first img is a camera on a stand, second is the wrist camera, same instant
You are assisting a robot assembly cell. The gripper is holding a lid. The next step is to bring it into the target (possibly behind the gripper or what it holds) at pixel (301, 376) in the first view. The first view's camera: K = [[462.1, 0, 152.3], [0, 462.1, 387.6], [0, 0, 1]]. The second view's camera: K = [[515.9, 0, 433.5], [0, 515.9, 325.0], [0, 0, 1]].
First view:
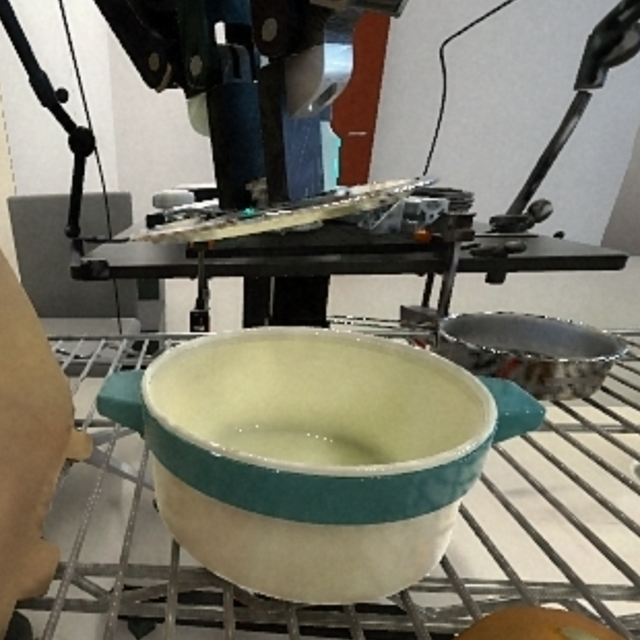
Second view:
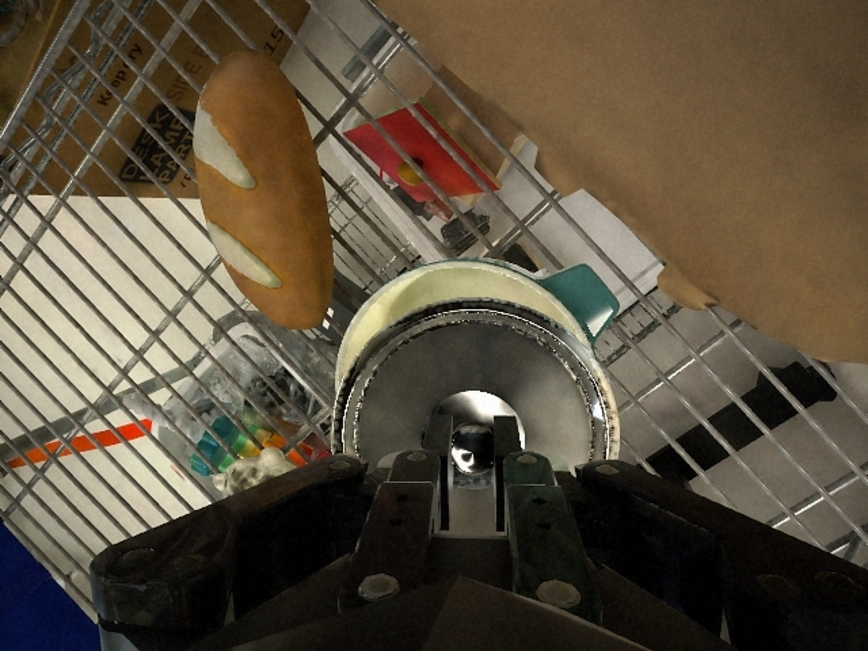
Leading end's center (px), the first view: (271, 219)
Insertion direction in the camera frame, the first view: [0.05, 0.90, 0.43]
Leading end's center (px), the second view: (472, 436)
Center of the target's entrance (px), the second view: (461, 396)
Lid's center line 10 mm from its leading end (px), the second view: (473, 447)
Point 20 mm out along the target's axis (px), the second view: (454, 412)
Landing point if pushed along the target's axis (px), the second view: (489, 383)
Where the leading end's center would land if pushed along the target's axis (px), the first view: (262, 372)

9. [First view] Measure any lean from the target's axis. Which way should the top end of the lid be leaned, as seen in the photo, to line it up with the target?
Right

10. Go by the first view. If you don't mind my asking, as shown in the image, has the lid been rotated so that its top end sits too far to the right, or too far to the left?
Its top end sits 9° too far to the left.

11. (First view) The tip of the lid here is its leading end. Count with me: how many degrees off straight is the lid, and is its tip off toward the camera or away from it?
2 degrees, toward the camera.

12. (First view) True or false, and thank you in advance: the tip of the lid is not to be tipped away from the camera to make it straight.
False

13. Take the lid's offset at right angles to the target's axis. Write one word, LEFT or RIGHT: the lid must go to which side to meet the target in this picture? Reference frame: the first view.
RIGHT

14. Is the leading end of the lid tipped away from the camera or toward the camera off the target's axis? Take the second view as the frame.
Away

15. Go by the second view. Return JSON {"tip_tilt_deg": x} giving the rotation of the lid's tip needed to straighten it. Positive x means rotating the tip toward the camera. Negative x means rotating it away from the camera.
{"tip_tilt_deg": 6}

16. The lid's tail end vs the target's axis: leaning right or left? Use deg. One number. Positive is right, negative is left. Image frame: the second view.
7
